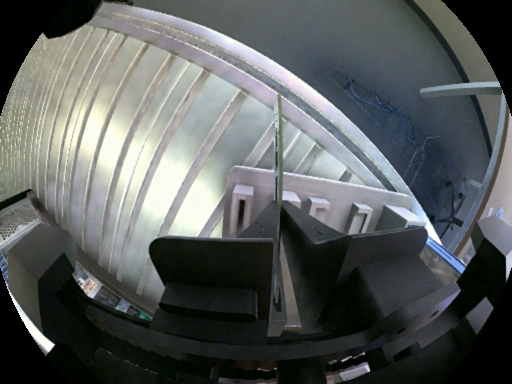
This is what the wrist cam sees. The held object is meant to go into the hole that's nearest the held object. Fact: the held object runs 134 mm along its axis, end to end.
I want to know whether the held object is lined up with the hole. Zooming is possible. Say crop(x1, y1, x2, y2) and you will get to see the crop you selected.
crop(190, 140, 400, 350)
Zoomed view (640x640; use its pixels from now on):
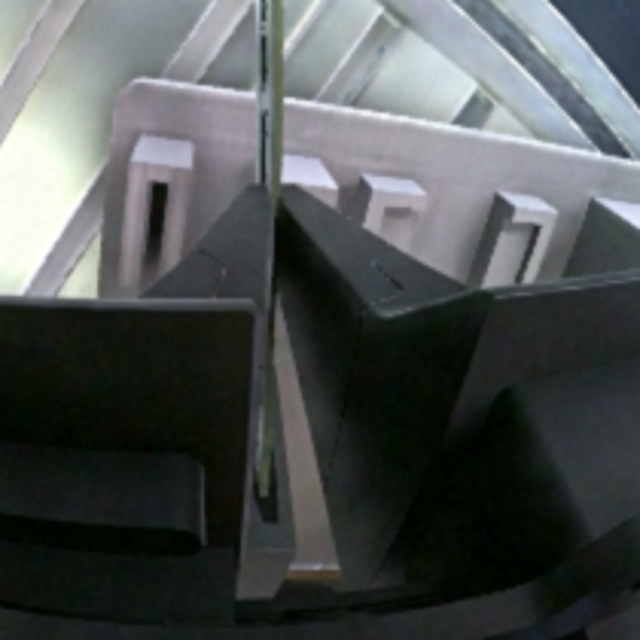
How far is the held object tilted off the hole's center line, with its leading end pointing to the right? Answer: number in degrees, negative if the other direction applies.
10
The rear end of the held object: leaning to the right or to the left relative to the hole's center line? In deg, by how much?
Left, 10°
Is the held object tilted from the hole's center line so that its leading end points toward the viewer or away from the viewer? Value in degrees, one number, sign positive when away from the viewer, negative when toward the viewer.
-2
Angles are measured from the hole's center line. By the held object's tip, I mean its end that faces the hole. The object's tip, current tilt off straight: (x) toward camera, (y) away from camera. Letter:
x
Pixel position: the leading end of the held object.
(259, 454)
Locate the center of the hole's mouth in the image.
(264, 473)
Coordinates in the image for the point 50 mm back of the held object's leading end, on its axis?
(266, 283)
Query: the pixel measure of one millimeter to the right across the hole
3.7
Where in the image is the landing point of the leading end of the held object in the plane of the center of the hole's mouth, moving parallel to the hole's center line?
(253, 472)
